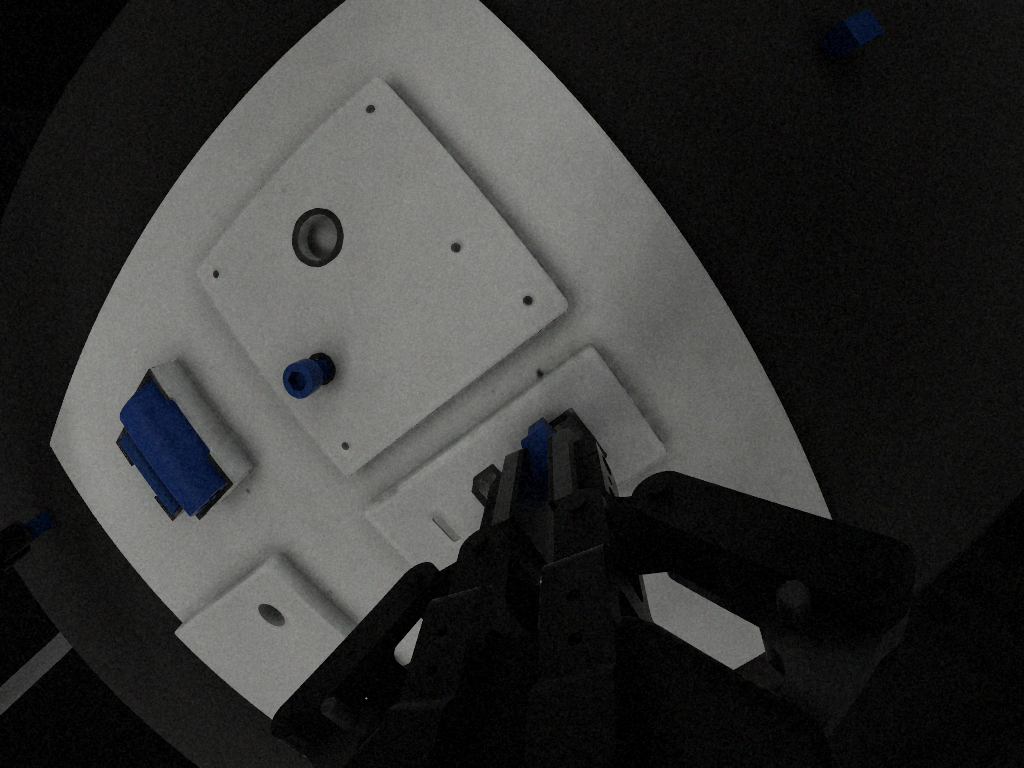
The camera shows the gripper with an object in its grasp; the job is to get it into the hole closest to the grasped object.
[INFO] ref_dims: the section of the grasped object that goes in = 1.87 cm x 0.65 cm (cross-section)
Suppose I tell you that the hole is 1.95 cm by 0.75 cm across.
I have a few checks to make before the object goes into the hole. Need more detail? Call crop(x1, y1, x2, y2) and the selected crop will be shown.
crop(480, 350, 650, 520)
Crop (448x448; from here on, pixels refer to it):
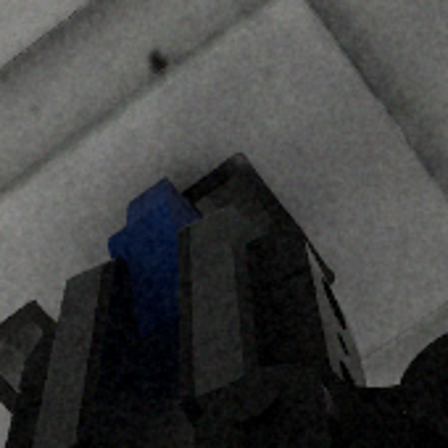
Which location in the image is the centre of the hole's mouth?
(256, 241)
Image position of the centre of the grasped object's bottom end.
(189, 238)
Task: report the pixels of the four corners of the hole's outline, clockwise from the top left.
(192, 204), (237, 172), (318, 277), (274, 306)
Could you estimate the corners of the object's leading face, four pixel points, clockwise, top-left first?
(127, 203), (165, 176), (249, 272), (211, 296)
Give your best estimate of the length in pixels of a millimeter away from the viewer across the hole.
6.7
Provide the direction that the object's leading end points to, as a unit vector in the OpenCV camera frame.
[0.07, -0.38, 0.92]
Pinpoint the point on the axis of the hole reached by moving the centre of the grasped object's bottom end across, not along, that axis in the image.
(258, 250)
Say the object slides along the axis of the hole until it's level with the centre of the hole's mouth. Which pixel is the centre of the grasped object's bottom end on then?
(189, 229)
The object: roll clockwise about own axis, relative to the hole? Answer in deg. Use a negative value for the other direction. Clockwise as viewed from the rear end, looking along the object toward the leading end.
-1
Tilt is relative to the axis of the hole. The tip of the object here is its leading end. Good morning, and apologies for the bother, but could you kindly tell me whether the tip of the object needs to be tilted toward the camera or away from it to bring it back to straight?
Away
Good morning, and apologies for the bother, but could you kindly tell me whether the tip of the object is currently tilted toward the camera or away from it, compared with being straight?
Toward
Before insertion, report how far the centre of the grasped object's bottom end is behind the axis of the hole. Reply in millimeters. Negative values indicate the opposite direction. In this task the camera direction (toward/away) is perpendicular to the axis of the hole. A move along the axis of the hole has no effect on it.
-3
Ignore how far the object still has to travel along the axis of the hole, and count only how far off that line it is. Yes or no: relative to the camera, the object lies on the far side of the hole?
No
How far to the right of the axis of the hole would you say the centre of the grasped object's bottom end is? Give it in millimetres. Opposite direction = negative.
-9
